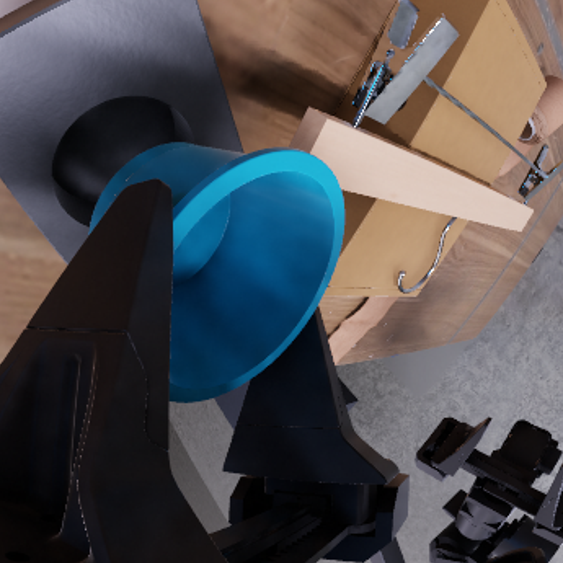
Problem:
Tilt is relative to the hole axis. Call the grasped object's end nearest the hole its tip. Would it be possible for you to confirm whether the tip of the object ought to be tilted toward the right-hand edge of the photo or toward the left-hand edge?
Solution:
It ought to be tilted toward the right-hand edge.
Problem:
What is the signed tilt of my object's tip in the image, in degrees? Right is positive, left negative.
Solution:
-13°
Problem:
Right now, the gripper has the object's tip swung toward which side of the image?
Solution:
Left
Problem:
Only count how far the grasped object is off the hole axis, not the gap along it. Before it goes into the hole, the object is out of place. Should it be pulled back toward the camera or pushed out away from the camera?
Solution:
Pushed out
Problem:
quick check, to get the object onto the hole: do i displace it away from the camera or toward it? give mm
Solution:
away from the camera, 6.3 mm
